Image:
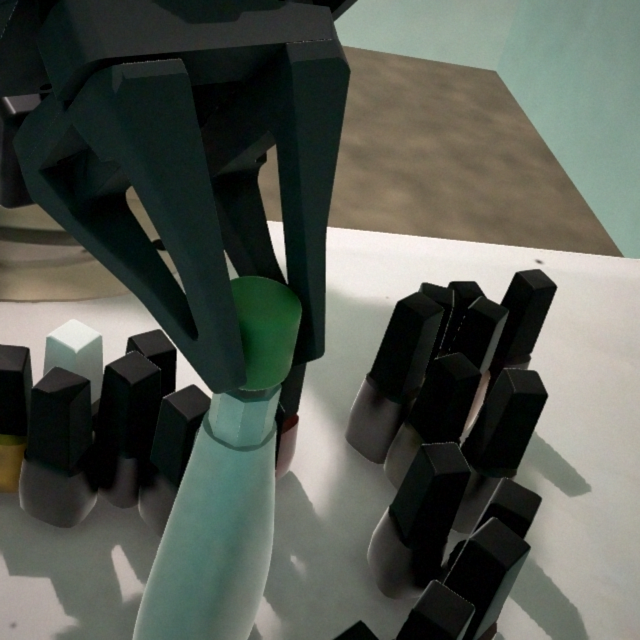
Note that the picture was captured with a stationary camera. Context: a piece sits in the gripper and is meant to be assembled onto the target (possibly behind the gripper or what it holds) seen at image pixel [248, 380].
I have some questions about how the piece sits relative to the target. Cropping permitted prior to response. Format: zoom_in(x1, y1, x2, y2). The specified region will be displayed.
zoom_in(160, 290, 330, 460)
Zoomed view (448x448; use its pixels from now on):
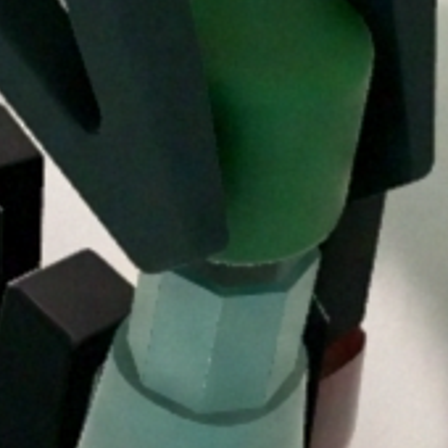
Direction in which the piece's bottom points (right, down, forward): [-0.17, 0.79, 0.59]
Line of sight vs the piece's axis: 50°
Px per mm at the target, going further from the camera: 6.5
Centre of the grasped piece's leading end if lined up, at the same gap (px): (239, 208)
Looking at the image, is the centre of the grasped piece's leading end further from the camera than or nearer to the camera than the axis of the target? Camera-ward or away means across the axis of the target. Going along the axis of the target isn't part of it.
Further
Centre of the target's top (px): (233, 238)
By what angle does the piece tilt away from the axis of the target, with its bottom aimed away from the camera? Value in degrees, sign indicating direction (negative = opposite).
-1
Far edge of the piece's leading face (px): (244, 129)
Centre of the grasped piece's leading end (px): (231, 197)
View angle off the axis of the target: 48°
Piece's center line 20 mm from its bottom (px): (256, 40)
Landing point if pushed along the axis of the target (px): (225, 226)
